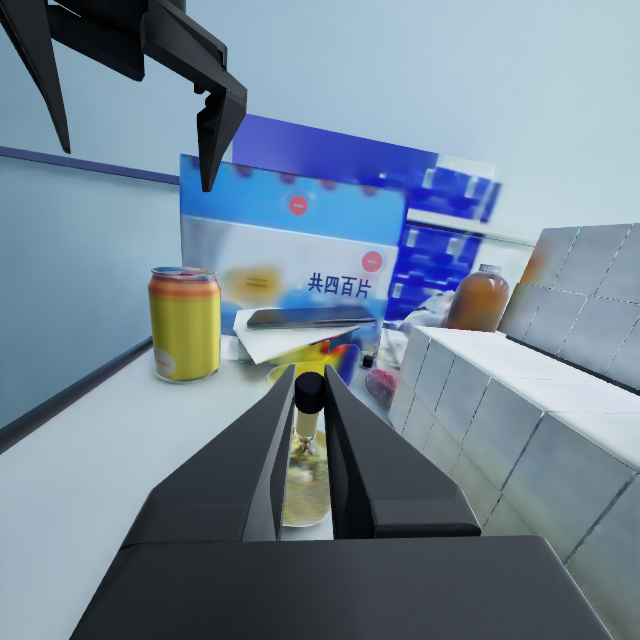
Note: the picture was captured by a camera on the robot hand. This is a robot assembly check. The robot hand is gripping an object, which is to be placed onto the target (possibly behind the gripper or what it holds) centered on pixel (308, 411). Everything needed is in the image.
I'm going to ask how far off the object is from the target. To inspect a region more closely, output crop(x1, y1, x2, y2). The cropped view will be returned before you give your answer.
crop(240, 350, 350, 460)
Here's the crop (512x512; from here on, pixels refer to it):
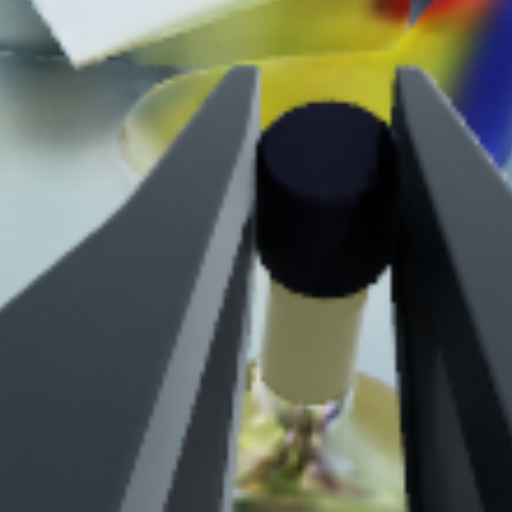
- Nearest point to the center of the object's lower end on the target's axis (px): (329, 211)
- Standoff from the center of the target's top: 9.7 mm
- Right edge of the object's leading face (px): (397, 247)
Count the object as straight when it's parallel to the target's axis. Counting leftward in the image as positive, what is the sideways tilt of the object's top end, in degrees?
5°
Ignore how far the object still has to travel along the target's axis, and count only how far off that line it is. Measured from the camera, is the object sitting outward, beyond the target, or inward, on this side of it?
Inward
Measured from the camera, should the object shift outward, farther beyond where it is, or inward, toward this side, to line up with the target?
Outward
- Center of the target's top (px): (319, 283)
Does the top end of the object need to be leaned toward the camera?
No
